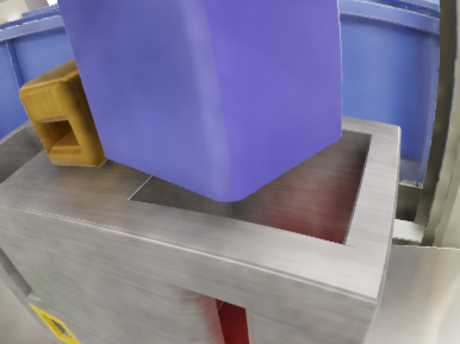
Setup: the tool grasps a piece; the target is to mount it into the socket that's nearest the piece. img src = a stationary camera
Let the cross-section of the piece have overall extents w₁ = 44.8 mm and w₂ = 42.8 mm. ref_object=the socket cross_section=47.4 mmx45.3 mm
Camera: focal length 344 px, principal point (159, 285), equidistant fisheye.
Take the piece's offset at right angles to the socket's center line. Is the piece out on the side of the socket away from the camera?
Yes
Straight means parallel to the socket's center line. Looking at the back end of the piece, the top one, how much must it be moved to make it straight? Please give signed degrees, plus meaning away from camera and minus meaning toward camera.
-5°
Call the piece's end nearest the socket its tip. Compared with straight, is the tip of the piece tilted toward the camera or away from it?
The tip is tilted 5° toward the camera.
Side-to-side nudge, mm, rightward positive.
9.0 mm
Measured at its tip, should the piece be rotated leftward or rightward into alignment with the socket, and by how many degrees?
Rightward, 3°
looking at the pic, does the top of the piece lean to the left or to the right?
right
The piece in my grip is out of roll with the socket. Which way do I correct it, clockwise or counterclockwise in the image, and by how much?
Counterclockwise, by 17°.
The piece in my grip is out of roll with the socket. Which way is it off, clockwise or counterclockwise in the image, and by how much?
Clockwise, by 17°.
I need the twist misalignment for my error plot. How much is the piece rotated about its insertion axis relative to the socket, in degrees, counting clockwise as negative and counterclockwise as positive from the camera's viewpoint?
-17°
